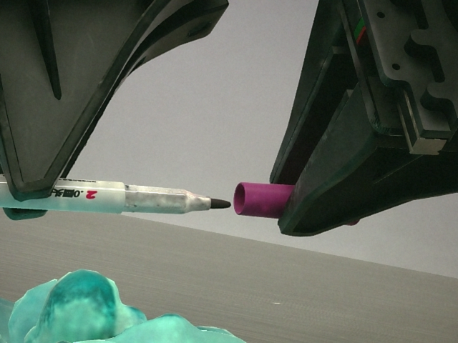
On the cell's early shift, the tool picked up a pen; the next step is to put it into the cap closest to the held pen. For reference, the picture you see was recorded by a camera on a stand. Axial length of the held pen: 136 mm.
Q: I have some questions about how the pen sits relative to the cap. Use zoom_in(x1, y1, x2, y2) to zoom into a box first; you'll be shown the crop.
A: zoom_in(140, 140, 270, 270)
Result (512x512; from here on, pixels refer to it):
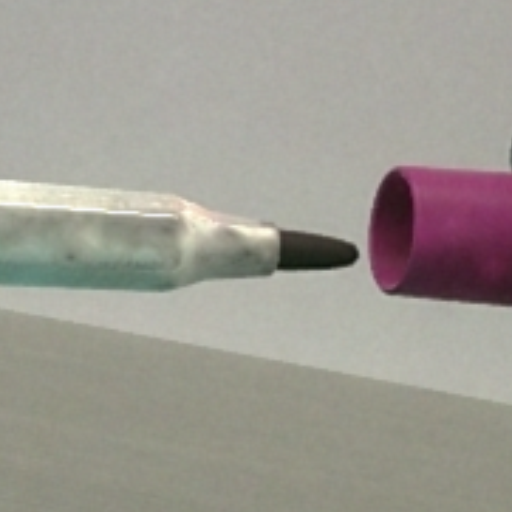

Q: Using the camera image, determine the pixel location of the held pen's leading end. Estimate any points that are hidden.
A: (358, 254)

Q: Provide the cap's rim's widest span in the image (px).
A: 111

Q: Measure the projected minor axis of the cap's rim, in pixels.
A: 41

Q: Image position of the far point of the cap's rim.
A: (371, 228)

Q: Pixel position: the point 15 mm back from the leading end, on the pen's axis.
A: (182, 244)

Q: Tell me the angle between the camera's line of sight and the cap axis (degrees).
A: 68

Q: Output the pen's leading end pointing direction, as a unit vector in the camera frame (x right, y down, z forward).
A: [0.95, 0.06, 0.31]

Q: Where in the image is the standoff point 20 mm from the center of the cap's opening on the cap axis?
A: (162, 211)

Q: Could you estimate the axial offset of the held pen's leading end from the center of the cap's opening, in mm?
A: 3.5

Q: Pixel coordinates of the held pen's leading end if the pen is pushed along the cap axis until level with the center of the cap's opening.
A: (397, 258)

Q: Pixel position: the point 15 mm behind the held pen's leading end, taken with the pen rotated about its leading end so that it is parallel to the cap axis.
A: (186, 241)

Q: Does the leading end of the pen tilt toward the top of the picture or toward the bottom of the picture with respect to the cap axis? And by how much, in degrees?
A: 1 degree up

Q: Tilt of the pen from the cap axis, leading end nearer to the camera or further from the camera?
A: nearer

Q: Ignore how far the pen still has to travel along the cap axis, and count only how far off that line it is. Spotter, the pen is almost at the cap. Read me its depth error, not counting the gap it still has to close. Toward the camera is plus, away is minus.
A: +1.9 mm
